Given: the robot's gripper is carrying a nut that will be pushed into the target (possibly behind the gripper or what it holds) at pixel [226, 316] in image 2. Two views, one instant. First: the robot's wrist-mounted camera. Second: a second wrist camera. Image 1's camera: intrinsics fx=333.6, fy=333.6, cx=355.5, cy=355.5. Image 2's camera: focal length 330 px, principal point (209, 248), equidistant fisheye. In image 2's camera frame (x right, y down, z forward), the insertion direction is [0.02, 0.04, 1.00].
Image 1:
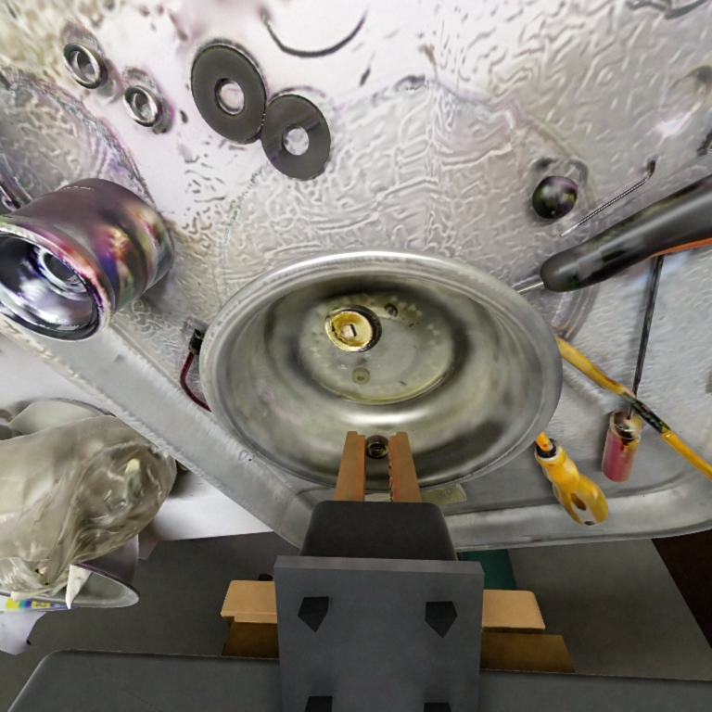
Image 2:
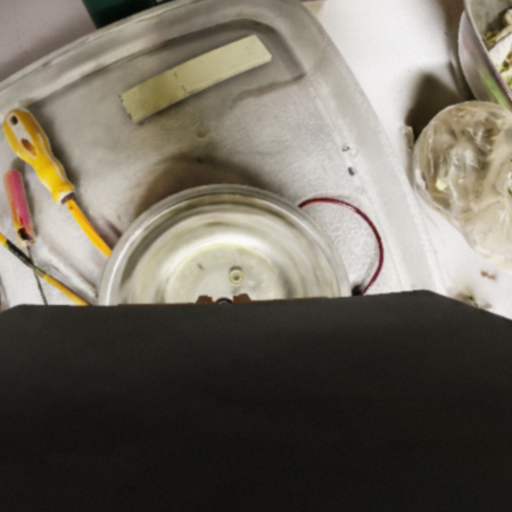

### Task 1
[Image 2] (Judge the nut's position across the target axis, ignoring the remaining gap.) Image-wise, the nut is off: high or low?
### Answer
High
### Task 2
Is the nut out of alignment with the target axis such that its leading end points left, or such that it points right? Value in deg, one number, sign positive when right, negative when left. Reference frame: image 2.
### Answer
1
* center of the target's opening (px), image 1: (374, 414)
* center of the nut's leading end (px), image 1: (377, 443)
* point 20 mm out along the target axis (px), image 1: (372, 457)
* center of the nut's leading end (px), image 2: (223, 306)
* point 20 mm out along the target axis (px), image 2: (227, 323)
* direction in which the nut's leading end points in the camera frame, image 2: [0.03, -0.09, 1.00]
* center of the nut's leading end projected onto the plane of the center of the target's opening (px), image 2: (223, 303)
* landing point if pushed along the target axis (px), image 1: (377, 424)
